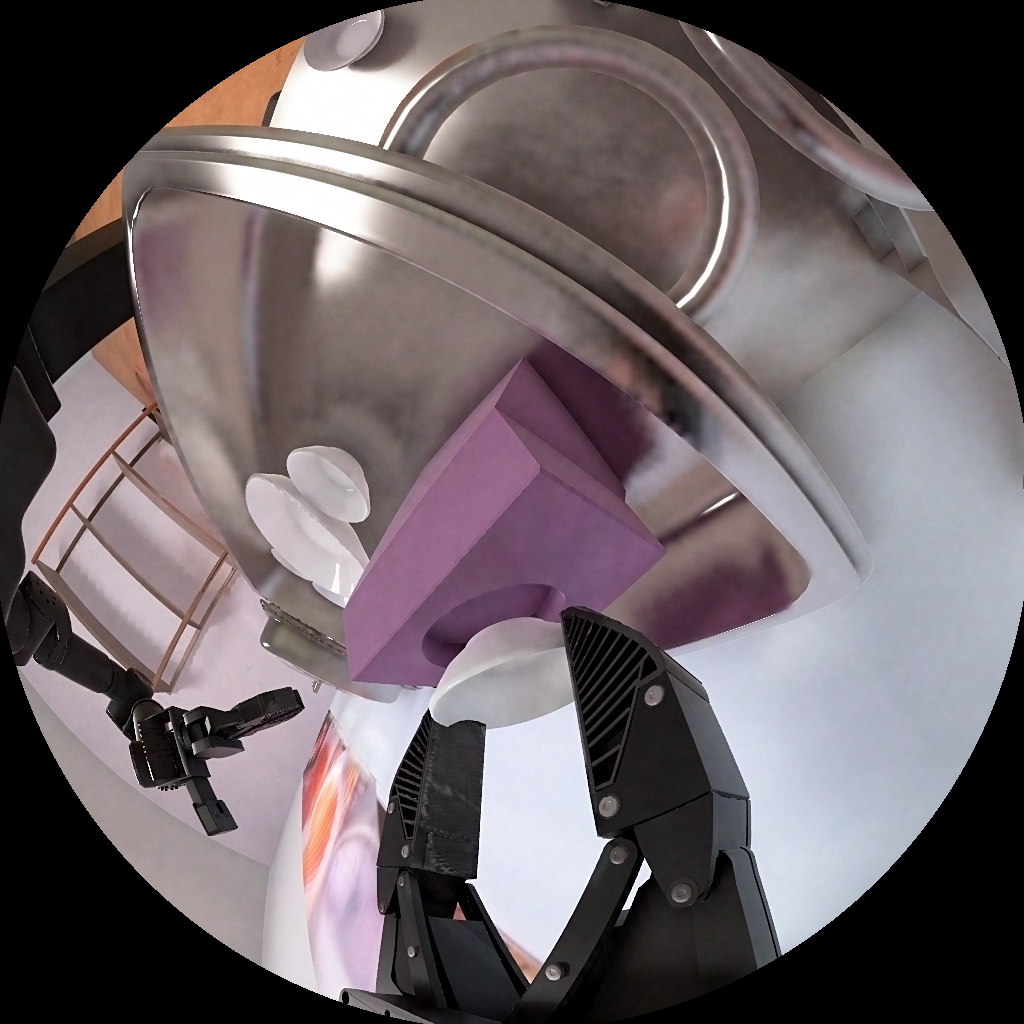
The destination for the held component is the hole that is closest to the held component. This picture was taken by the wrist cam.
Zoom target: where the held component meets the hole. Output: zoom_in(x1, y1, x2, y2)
zoom_in(290, 450, 600, 760)
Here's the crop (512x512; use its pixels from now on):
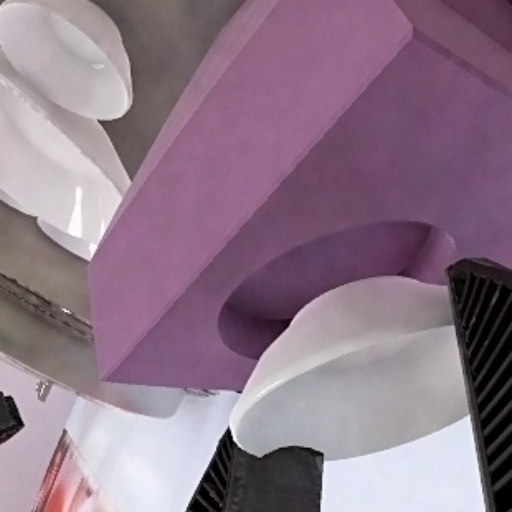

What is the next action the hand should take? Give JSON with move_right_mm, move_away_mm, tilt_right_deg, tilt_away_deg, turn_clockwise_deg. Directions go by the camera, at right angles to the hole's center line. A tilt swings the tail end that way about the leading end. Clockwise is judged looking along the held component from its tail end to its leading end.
{"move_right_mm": -2.5, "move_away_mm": 0.6, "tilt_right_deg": 4, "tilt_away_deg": 4, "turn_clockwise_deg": 0}
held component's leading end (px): x=360, y=319
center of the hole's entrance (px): x=342, y=301
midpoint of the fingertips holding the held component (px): x=375, y=352
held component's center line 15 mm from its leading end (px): x=379, y=372
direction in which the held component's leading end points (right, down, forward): [-0.29, -0.61, 0.74]
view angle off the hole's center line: 63°
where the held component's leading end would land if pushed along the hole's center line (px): x=351, y=297
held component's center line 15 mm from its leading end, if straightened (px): x=383, y=372
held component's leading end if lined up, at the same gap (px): x=351, y=324
